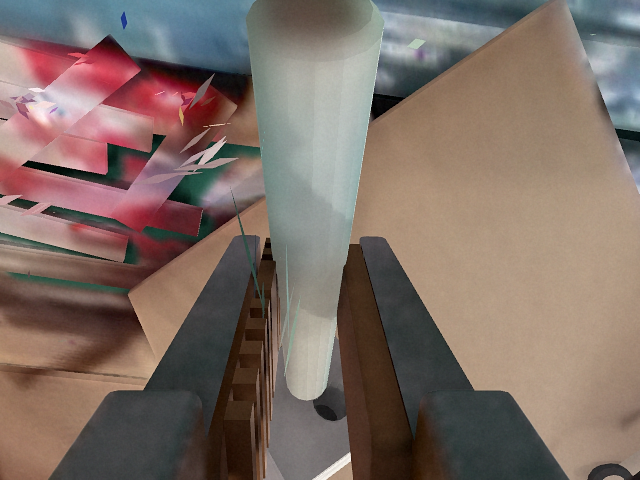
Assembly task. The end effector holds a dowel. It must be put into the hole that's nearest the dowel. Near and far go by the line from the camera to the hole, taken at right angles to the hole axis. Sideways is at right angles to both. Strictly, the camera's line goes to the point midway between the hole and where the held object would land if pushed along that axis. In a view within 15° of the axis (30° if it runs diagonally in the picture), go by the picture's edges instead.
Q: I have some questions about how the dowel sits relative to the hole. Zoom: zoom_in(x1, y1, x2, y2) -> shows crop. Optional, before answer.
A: zoom_in(210, 290, 400, 480)
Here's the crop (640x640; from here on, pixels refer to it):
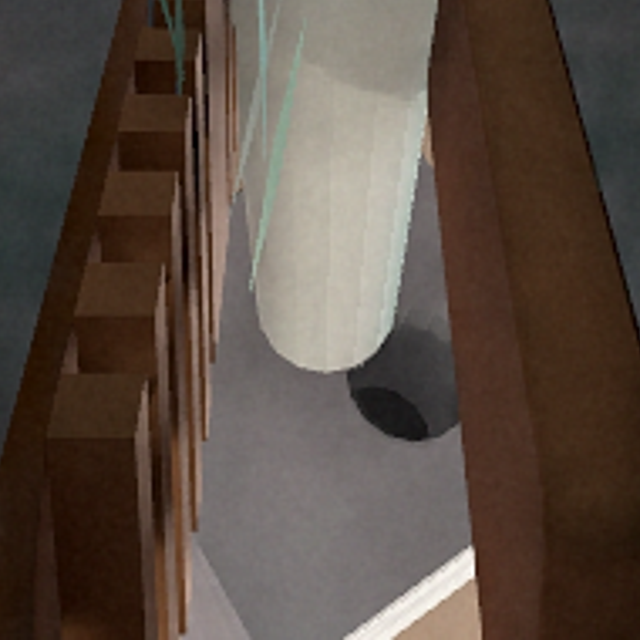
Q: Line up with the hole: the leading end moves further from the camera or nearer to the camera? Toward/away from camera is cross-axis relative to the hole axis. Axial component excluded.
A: further
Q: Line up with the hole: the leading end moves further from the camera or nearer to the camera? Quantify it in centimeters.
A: 0.35 cm further
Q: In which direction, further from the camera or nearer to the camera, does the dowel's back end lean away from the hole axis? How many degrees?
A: 7° nearer
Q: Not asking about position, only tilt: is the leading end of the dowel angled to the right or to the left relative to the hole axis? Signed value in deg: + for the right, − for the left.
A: 4
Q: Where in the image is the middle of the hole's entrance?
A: (411, 372)
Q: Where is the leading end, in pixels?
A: (326, 303)
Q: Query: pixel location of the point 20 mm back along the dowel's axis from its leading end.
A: (328, 216)
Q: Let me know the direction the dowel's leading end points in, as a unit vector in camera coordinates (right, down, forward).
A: [-0.03, 0.55, 0.84]
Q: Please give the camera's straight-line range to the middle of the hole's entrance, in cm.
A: 13.5 cm
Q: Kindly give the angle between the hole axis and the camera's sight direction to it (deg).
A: 20
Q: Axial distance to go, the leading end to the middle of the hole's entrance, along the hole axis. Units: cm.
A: 1.50 cm
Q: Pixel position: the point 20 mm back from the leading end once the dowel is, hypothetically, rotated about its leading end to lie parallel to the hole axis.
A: (363, 194)
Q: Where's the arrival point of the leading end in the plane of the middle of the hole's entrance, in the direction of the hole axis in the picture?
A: (305, 367)
